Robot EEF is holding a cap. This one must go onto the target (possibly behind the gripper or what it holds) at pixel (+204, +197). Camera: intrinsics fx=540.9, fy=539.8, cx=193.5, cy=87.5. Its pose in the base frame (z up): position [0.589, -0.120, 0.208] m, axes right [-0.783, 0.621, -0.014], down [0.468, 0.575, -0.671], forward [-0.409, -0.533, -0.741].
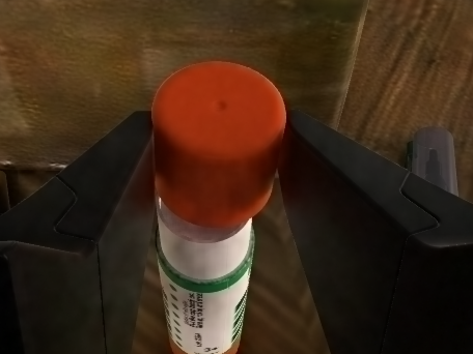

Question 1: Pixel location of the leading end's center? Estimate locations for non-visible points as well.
[213, 175]
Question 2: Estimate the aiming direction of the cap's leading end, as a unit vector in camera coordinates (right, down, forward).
[-0.02, 0.69, 0.73]
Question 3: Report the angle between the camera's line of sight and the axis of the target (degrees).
31°
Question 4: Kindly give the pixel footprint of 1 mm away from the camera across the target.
3.8
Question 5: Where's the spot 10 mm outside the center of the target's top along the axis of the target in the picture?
[204, 174]
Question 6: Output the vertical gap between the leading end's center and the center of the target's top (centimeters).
1.0 cm
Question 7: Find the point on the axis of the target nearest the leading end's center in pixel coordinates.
[204, 173]
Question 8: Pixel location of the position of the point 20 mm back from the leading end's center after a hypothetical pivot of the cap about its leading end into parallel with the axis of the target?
[215, 117]
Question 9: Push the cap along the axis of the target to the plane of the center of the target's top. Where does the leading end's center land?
[213, 199]
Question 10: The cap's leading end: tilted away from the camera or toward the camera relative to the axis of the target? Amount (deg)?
toward, 1°
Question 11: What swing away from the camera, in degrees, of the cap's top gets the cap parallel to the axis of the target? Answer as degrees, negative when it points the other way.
-1
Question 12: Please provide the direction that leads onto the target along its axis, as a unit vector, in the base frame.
[0.00, 0.00, -1.00]
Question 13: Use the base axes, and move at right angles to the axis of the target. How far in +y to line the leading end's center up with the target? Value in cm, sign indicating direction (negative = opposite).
-0.2
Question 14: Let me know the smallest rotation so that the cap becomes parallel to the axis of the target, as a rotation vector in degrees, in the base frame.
[0, 2, 0]
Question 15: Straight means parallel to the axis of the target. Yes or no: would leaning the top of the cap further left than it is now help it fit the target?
yes
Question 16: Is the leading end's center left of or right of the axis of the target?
right
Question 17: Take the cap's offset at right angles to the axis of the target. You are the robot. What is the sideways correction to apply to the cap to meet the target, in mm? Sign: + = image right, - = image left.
-2 mm
